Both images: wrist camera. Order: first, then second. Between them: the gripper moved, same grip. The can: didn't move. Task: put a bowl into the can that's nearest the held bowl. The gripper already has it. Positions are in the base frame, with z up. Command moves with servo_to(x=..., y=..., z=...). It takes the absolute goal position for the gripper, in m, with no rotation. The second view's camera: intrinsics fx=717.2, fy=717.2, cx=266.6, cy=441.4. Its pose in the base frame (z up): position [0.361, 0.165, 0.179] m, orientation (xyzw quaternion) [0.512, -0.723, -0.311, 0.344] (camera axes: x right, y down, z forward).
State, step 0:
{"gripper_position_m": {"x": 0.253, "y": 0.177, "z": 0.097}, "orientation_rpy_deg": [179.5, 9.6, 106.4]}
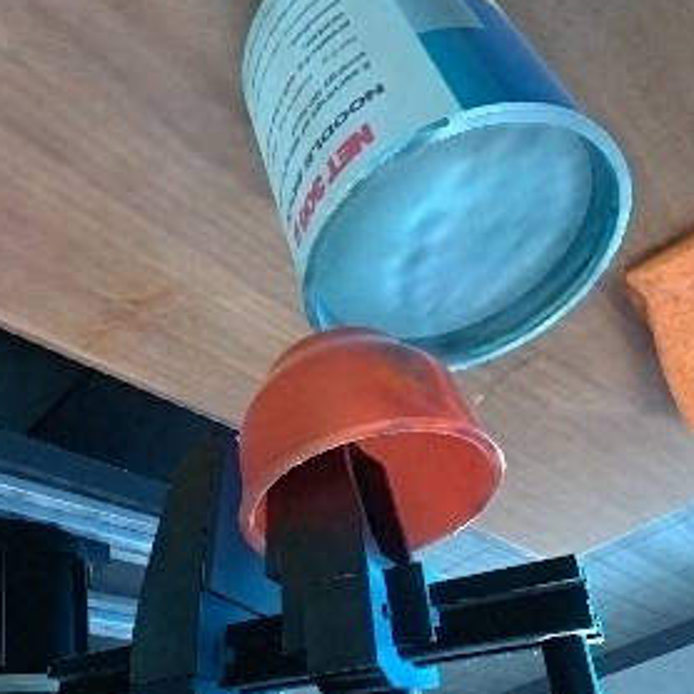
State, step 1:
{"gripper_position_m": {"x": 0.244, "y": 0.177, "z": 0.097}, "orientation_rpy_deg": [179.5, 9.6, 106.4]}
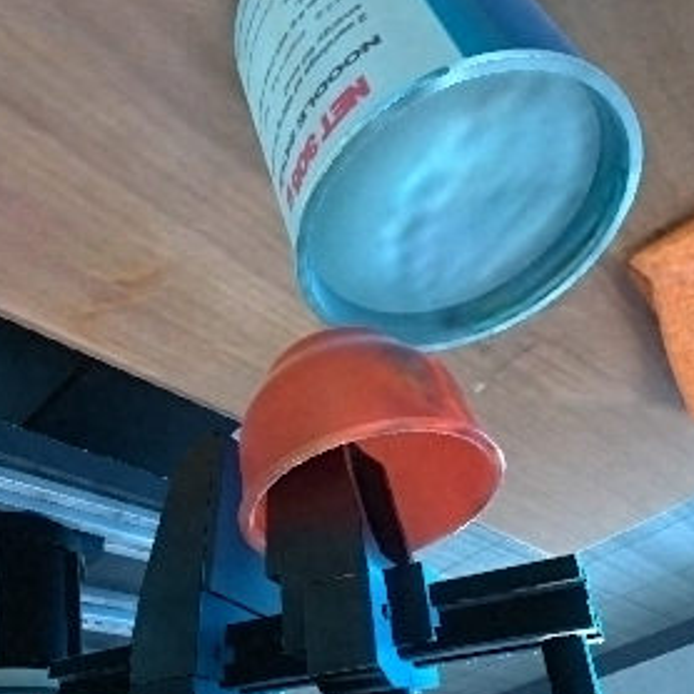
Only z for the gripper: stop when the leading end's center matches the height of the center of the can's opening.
servo_to(x=0.244, y=0.177, z=0.088)
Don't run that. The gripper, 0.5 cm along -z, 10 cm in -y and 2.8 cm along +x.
servo_to(x=0.272, y=0.077, z=0.092)
